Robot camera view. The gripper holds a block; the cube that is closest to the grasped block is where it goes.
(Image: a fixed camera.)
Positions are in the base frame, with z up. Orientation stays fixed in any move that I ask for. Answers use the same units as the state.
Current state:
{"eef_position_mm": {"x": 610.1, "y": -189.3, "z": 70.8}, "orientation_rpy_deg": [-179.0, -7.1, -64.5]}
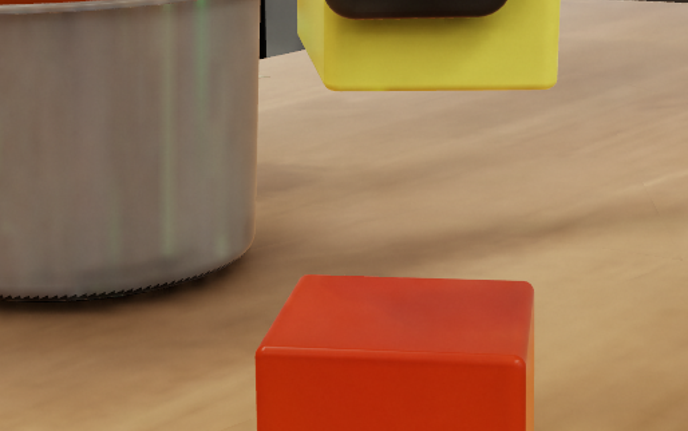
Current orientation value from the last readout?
[-179.0, -7.1, -64.5]

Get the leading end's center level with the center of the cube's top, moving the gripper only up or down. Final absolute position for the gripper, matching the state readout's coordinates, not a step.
{"x": 610.1, "y": -189.3, "z": 40.0}

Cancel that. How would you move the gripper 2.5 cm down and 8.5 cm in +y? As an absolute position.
{"x": 610.1, "y": -104.3, "z": 45.8}
